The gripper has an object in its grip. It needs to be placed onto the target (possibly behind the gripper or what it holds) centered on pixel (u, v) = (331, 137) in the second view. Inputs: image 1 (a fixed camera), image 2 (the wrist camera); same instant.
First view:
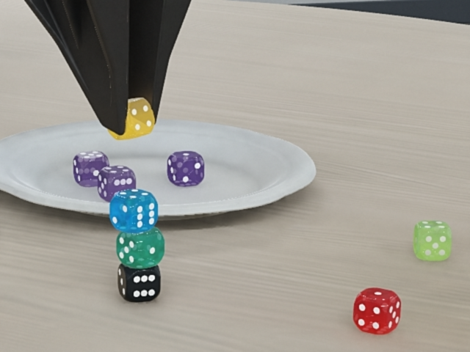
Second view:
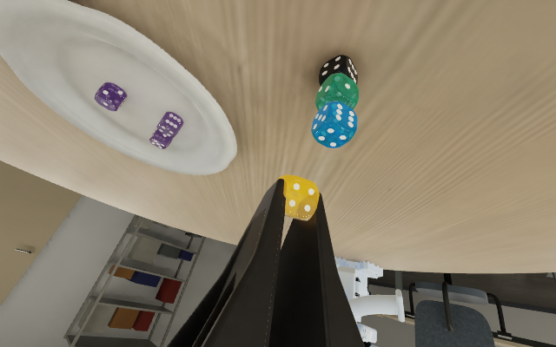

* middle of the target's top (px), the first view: (134, 193)
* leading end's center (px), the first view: (133, 136)
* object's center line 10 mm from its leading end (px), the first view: (128, 111)
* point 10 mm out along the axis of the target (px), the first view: (134, 168)
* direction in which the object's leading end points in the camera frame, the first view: [0.21, 0.97, 0.14]
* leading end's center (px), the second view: (298, 180)
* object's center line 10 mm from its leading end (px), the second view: (291, 205)
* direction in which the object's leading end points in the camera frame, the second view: [0.26, -0.94, 0.23]
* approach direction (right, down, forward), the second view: [0.23, -0.84, 0.48]
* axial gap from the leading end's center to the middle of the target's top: 19.8 mm
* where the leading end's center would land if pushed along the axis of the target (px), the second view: (306, 140)
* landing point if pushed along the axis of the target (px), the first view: (133, 185)
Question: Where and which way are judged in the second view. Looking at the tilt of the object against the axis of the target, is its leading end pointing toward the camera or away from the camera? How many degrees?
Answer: 15.2° toward
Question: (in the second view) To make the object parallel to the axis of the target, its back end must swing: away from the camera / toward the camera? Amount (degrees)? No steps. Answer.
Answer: 15.2° toward
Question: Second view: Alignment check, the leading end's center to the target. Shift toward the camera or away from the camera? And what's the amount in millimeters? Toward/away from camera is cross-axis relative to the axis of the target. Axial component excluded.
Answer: 4.1 mm toward
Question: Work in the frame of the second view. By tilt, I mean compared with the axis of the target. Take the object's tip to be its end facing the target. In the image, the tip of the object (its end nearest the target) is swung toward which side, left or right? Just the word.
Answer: right
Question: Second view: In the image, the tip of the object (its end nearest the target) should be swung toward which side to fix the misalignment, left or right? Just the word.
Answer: left
